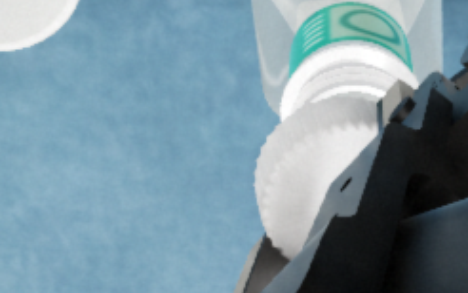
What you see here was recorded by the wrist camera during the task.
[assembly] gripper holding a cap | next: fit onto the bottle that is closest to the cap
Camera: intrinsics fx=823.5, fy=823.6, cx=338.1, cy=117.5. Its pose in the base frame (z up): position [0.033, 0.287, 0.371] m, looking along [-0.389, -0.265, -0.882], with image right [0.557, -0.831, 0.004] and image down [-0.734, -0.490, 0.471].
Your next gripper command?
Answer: Tilt the cap's rear end 11 degrees left and 3 degrees farther from the camera, pivoting on its leading end. Move the cap 4 mm right and 5 mm farther from the camera. Then push it straight on.
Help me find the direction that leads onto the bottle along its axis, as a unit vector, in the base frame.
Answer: [0.00, 0.00, -1.00]
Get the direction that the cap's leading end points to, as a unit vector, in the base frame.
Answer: [-0.16, 0.12, -0.98]
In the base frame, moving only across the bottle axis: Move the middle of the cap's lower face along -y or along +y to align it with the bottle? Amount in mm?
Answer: -y, 6 mm
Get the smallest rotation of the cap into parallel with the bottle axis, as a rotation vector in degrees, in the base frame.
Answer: [-7, -9, 0]
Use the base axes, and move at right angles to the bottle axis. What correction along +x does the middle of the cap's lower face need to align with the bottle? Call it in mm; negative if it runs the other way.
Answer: -2
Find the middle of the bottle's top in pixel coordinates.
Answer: (353,141)
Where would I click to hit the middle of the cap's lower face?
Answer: (338,172)
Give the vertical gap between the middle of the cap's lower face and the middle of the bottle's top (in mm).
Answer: 22 mm
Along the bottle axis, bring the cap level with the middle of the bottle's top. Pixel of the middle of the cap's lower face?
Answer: (338,124)
